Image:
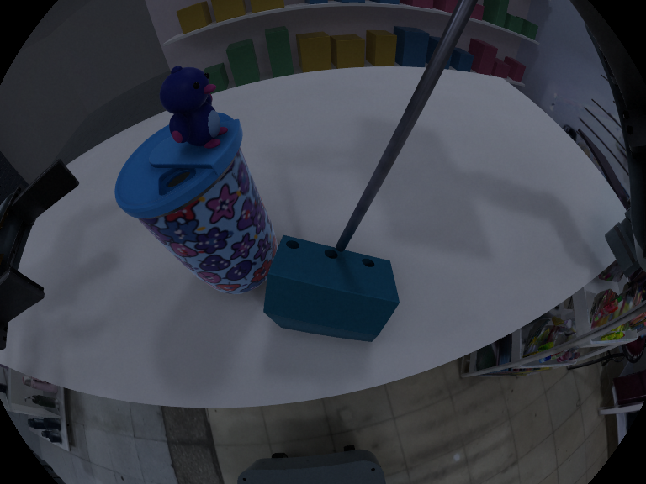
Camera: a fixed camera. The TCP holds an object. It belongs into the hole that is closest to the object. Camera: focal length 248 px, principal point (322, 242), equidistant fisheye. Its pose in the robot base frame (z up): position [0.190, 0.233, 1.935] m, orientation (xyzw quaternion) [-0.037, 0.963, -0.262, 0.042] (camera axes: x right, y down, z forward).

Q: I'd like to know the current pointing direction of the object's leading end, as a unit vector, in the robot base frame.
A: [0.32, 0.11, -0.94]
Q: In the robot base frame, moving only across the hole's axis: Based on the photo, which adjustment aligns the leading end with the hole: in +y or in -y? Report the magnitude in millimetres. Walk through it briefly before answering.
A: Move right ≈ -4.0 mm, along [-0.96, 0.21, -0.17]
Move away from the camera ≈ -1.7 mm, along [-0.11, -0.87, -0.48]
y: -4.0 × 0.21 + -1.7 × -0.87 = 0.6 mm
Answer: +y, 0.6 mm
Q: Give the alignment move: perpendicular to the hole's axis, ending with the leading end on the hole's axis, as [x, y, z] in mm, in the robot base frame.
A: [4.1, 0.6, 1.5]
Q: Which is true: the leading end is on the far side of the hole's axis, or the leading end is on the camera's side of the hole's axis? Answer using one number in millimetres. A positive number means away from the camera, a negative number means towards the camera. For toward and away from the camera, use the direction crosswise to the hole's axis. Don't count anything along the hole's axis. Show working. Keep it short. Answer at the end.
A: Leading end at (339, 247), hole at (331, 253)
Gap along the axis ≈ 5.1 mm
Pushed straight in, it lands at (337, 254)
Its miss has a component of 1.5 px away from the camera
Scale that way ≈ 0.91 px/mm
Offset = 1.5 / 0.91 = 1.6 mm
Answer: 1.6
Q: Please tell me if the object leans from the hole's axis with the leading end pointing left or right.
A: left
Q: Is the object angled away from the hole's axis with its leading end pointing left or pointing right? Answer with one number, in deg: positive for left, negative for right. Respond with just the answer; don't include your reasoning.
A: 7
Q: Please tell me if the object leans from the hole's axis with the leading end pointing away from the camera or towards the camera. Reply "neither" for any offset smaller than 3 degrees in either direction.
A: away
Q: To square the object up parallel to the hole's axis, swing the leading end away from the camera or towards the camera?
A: towards
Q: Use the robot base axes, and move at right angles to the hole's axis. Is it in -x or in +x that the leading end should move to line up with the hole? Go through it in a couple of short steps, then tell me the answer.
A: Move right ≈ -4.0 mm, along [-0.96, 0.21, -0.17]
Move away from the camera ≈ -1.7 mm, along [-0.11, -0.87, -0.48]
x: -4.0 × -0.96 + -1.7 × -0.11 = 4.0 mm
Answer: +x
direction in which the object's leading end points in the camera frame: [-0.27, 0.56, 0.78]
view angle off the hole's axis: 55 degrees
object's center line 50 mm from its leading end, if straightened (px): (365, 172)
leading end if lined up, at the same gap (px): (333, 247)
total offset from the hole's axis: 4.4 mm
